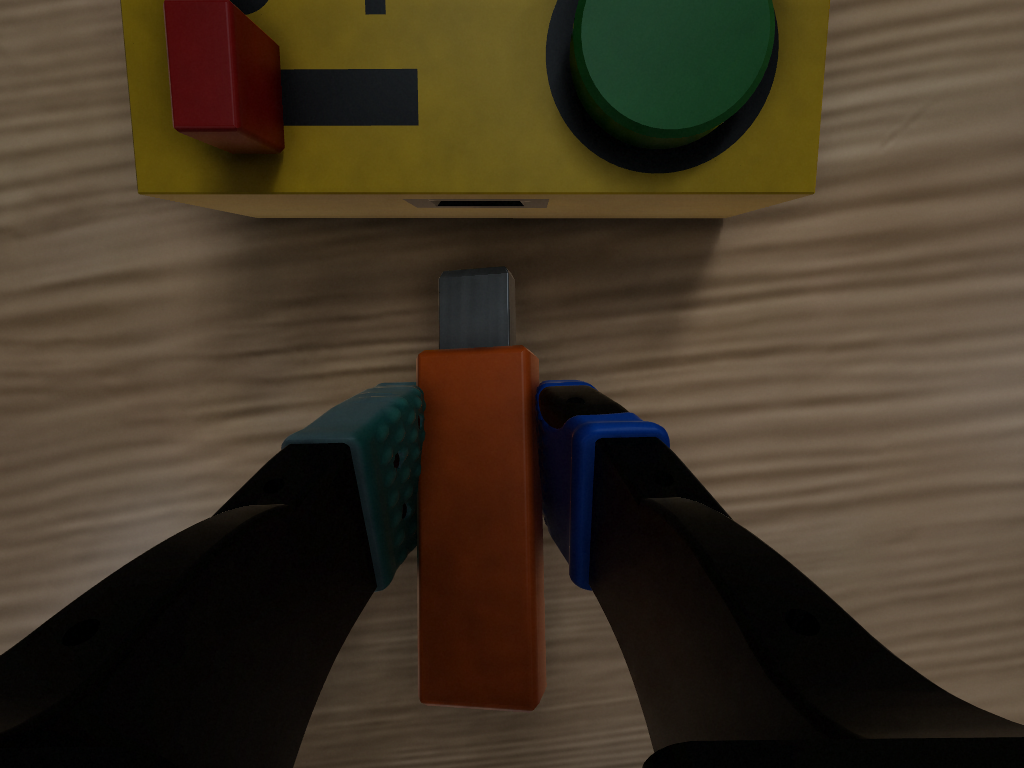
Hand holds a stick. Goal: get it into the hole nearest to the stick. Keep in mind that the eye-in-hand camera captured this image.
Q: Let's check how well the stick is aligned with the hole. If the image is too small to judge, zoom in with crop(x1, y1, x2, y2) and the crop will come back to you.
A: crop(200, 60, 660, 520)
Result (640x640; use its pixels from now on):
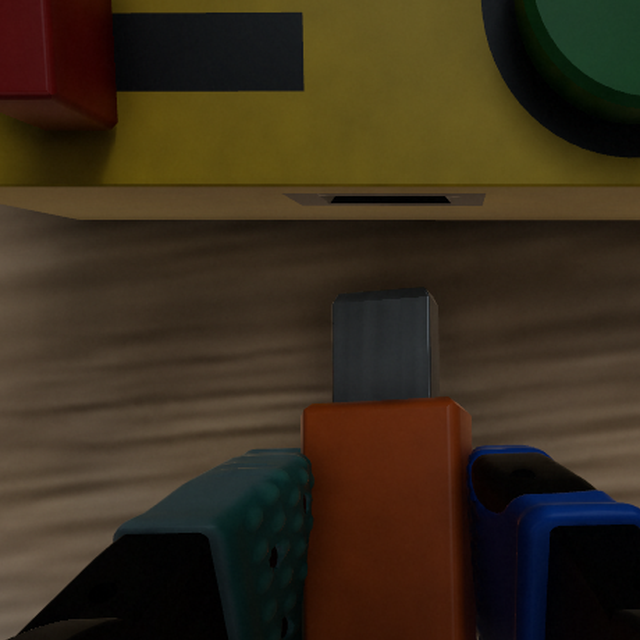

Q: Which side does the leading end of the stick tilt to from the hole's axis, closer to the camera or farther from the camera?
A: farther

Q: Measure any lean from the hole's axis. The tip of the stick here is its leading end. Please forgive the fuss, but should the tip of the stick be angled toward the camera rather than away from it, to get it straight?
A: Yes

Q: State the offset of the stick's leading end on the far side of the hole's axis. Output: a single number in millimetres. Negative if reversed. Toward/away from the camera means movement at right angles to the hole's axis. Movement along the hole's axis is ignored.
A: -1.6

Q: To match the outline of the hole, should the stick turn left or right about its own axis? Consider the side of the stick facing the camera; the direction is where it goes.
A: right

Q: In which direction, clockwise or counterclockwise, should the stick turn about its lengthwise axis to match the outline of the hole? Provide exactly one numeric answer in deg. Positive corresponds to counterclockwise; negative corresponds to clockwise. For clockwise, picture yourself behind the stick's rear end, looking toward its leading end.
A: -11

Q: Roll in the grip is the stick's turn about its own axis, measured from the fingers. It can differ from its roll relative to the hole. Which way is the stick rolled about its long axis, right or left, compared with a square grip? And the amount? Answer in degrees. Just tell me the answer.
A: left, 11 deg

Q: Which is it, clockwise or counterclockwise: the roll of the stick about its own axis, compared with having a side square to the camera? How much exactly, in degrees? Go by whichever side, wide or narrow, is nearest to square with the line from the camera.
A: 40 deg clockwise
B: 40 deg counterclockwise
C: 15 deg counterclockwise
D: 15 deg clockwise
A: C

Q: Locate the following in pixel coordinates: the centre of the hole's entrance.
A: (387, 199)

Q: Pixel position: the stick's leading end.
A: (385, 293)

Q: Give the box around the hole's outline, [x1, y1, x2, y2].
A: [325, 196, 446, 202]

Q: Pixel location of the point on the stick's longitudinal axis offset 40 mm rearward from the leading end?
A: (389, 616)

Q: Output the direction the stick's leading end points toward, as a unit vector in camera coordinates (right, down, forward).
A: [-0.02, -1.00, 0.10]

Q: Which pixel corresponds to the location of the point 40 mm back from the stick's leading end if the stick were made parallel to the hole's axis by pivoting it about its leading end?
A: (387, 599)

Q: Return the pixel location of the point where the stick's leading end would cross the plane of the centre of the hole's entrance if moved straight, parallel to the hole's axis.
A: (384, 198)
